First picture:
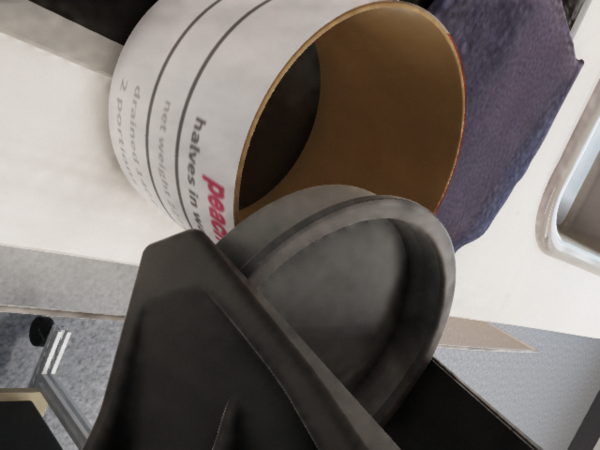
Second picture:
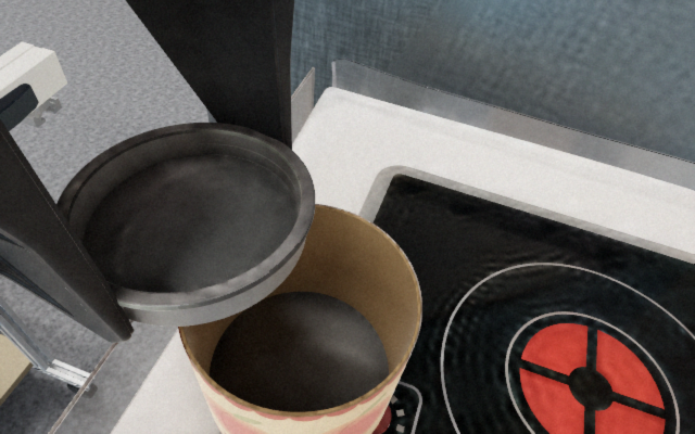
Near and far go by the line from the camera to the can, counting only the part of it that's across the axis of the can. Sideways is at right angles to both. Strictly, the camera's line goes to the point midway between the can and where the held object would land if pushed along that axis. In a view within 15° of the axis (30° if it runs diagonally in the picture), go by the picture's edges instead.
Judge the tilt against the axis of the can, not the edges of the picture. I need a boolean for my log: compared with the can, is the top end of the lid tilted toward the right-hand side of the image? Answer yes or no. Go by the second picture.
no
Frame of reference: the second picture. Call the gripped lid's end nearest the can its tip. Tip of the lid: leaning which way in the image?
Right
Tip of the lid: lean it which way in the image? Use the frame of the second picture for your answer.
Left
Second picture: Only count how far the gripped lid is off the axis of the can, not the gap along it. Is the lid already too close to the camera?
No
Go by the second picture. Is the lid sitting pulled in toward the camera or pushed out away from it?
Pushed out away from the camera, 23 mm.
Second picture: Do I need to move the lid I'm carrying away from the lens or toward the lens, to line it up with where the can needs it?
I need to move it toward the lens.
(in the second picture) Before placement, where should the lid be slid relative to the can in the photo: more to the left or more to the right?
It should be slid more to the right.
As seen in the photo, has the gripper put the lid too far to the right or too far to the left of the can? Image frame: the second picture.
It has put it too far to the left.
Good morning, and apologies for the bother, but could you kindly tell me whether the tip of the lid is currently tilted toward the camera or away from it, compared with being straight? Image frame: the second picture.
Toward
